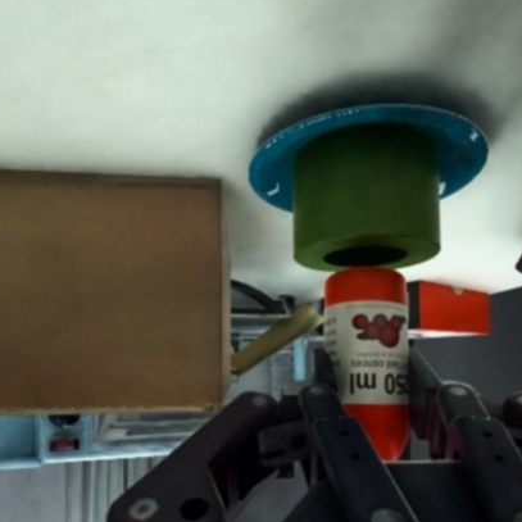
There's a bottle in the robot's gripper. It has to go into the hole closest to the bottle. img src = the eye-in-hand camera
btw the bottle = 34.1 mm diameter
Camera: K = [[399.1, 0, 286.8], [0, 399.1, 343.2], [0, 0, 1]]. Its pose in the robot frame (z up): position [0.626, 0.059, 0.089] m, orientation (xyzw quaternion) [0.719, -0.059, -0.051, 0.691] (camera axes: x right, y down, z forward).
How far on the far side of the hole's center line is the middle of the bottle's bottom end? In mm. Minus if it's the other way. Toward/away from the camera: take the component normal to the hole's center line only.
-2

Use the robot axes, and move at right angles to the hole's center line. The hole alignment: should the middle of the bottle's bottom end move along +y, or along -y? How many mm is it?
2 mm -y

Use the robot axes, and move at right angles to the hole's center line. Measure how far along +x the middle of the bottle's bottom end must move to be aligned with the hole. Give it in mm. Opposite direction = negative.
0

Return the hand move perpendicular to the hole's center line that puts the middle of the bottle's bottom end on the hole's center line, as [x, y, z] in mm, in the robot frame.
[0.2, -2.5, 0.0]

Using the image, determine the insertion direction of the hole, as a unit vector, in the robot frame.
[0.00, 0.00, -1.00]

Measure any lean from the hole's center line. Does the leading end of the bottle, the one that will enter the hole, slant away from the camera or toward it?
away

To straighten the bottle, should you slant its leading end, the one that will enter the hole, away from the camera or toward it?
toward

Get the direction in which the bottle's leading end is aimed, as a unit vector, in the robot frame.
[0.01, -0.10, -1.00]

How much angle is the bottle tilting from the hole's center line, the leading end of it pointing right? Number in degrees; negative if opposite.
0

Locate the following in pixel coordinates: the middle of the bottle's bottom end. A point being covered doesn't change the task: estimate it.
(364,276)

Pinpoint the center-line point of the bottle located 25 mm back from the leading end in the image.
(365,335)

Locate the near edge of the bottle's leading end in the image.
(364,264)

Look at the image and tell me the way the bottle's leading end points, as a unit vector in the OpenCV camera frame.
[0.02, -0.99, 0.13]

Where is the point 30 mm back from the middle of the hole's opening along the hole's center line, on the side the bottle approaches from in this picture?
(365,327)

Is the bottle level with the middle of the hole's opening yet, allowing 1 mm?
no

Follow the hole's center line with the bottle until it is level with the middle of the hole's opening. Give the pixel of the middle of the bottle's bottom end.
(364,256)

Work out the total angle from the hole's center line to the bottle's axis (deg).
6
